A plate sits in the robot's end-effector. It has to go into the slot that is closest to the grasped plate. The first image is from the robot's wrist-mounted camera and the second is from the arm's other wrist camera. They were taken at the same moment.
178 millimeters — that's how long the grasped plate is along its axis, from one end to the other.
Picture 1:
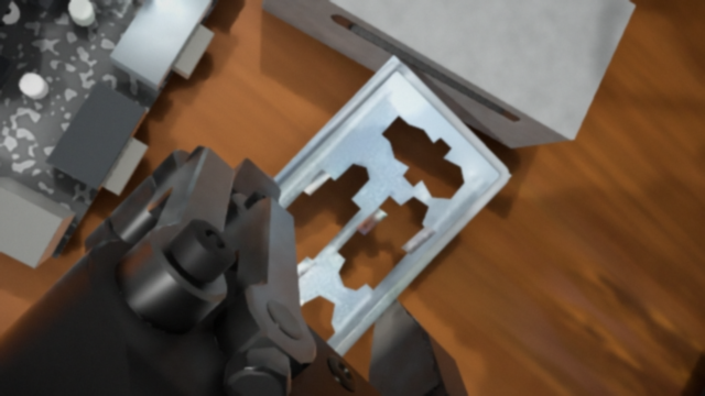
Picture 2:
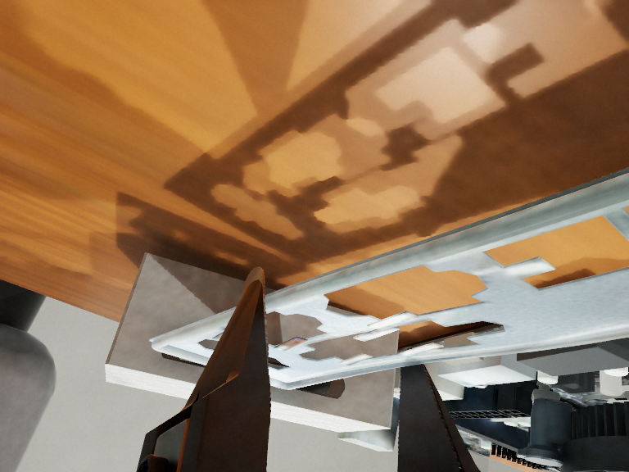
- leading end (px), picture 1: (457, 114)
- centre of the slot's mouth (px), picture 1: (428, 69)
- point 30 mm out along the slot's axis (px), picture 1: (384, 160)
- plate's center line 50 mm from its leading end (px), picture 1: (338, 238)
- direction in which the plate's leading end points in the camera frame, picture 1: [0.69, -0.72, 0.09]
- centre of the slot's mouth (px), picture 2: (258, 370)
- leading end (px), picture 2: (223, 367)
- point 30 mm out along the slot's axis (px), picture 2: (285, 356)
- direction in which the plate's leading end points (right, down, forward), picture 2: [-0.63, 0.31, 0.71]
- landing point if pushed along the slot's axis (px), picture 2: (218, 371)
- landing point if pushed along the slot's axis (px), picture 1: (469, 88)
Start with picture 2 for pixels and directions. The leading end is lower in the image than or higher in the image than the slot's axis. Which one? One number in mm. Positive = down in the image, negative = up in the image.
1
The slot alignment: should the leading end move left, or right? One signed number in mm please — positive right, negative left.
13
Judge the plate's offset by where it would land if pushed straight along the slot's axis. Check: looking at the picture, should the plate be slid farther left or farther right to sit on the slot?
Farther right
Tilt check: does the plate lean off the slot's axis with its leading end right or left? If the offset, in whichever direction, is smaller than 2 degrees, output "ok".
left
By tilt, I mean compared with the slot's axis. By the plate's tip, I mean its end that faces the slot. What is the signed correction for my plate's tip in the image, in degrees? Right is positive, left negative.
18°
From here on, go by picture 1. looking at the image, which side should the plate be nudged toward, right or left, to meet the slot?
left
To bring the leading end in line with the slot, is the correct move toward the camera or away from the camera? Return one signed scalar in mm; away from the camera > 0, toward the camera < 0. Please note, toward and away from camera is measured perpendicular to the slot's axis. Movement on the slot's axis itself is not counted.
0
